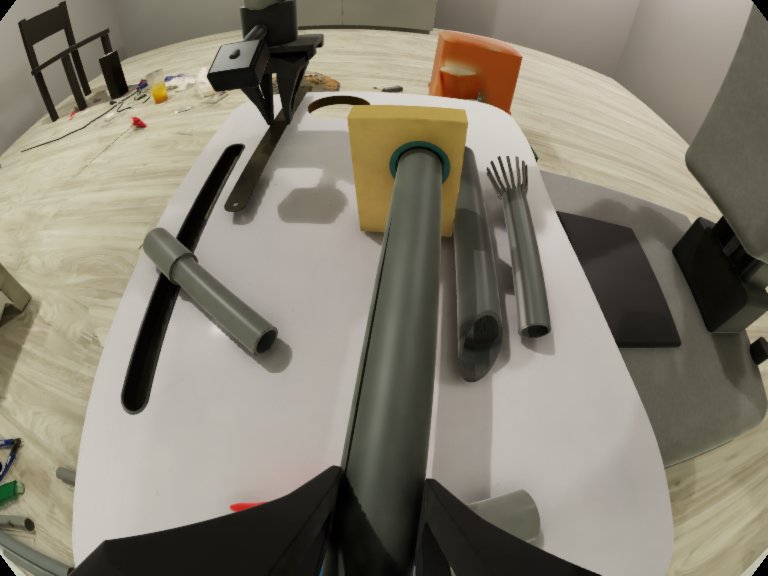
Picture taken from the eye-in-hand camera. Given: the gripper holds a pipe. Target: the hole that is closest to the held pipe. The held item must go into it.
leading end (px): [419, 167]
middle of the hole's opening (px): [419, 167]
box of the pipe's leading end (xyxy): [398, 148, 441, 184]
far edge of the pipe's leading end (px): [418, 184]
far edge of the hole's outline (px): [418, 186]
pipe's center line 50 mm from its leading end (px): [414, 217]
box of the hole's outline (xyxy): [395, 146, 444, 187]
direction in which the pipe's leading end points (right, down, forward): [0.13, -0.79, 0.59]
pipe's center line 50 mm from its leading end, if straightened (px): [416, 219]
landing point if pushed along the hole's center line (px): [419, 165]
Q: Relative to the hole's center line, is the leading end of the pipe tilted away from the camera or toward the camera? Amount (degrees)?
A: away, 1 deg
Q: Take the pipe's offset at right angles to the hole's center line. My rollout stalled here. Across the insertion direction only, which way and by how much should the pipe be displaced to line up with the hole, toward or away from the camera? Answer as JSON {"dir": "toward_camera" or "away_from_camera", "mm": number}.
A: {"dir": "away_from_camera", "mm": 1.6}
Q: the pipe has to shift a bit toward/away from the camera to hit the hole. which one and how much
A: away, 1.6 mm
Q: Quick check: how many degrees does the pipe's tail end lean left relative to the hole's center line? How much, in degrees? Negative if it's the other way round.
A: 1
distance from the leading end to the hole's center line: 1.6 mm
